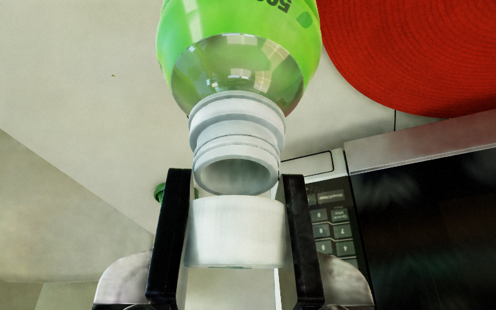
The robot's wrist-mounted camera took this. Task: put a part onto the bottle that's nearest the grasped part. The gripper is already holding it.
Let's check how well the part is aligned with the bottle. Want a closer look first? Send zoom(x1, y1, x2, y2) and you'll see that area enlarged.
zoom(150, 80, 350, 280)
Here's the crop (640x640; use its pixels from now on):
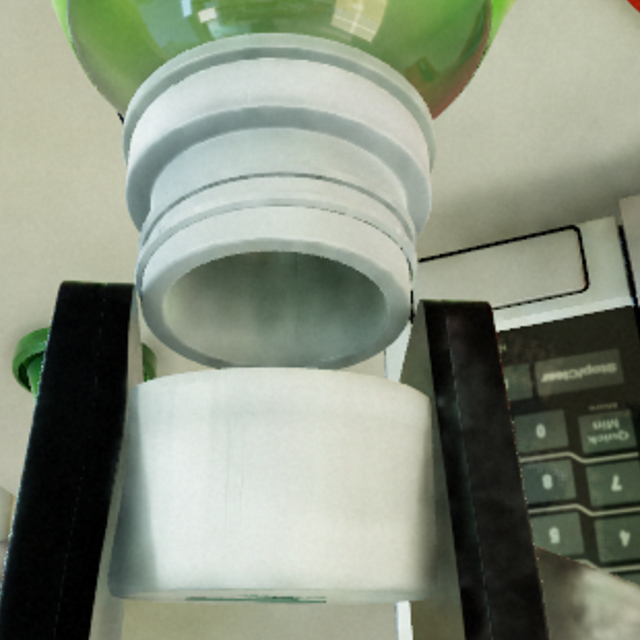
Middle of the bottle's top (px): (275,316)
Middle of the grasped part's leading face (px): (275,403)
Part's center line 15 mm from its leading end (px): (273,572)
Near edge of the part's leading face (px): (277,363)
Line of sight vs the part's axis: 77.7°
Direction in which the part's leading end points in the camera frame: [0.00, -0.93, 0.36]
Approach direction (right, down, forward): [0.00, -0.82, 0.58]
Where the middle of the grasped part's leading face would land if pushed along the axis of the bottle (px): (277,335)
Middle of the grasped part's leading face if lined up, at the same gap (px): (274,384)

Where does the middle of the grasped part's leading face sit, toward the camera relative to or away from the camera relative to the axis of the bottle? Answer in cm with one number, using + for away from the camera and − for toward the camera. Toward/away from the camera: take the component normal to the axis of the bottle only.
0.37

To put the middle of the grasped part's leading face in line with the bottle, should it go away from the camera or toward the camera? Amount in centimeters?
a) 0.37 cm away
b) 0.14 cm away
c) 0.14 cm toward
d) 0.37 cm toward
d

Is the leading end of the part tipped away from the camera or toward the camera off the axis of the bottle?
Toward

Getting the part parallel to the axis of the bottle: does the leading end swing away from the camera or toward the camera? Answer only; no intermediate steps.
Away
